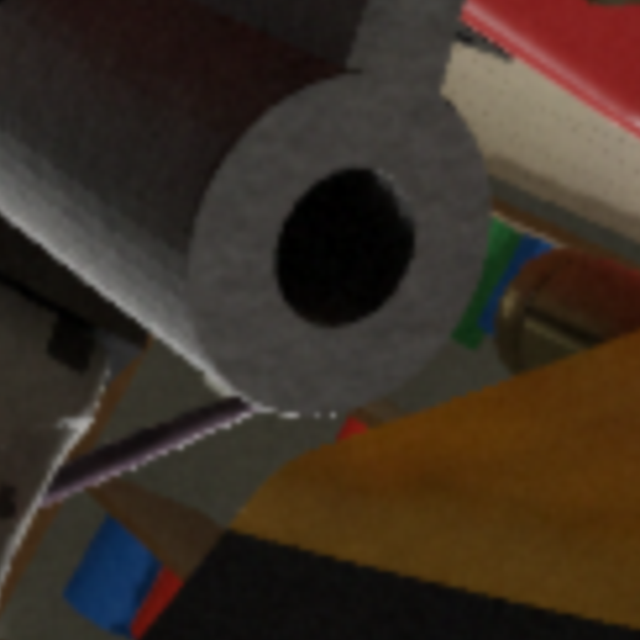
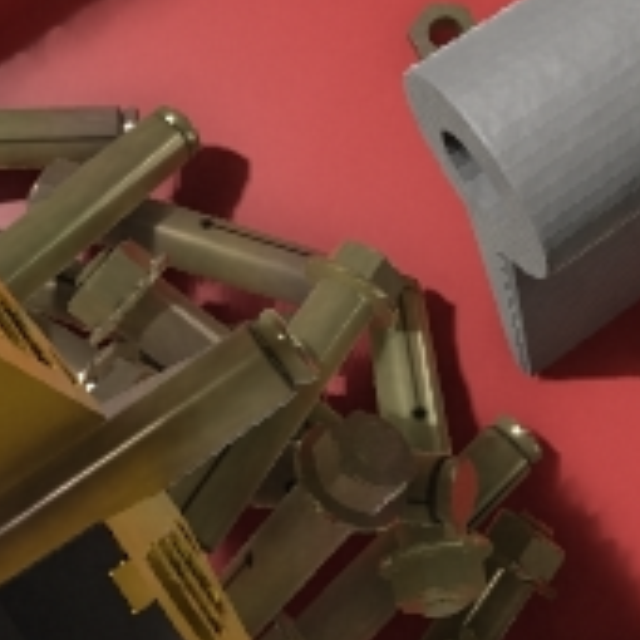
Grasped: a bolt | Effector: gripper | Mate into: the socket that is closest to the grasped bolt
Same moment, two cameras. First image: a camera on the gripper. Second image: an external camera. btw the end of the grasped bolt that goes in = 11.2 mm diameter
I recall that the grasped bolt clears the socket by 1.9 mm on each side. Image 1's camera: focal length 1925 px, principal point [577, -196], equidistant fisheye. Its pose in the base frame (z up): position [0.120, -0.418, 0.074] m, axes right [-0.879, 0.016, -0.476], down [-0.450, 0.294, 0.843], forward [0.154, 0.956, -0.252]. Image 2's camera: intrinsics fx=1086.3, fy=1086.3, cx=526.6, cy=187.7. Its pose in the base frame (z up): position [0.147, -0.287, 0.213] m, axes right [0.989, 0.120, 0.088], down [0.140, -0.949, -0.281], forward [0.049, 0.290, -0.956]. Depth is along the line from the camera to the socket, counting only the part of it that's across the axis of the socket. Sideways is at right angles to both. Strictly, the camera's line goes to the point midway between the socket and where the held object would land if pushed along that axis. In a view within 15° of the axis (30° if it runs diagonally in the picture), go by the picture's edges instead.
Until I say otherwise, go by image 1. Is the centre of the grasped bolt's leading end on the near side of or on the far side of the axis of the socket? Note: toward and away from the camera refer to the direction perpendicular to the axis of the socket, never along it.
Near side
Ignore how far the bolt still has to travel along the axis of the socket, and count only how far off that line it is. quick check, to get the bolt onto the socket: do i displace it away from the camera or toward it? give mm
away from the camera, 4.2 mm
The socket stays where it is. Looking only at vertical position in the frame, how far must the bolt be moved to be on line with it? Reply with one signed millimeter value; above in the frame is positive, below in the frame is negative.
-3.2 mm
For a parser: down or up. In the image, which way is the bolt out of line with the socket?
up
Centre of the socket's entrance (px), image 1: [346, 248]
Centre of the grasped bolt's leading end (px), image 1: [545, 313]
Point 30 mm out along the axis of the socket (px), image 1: [553, 364]
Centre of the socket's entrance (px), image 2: [473, 177]
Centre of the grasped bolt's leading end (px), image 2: [296, 340]
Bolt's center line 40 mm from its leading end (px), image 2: [18, 538]
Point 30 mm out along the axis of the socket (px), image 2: [280, 306]
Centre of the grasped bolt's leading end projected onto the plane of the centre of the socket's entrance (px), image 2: [490, 208]
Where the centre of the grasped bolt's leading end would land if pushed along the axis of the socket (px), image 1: [331, 199]
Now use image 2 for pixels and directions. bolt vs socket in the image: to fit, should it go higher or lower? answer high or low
high
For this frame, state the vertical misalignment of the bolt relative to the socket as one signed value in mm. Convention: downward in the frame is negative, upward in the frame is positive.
-4.8 mm
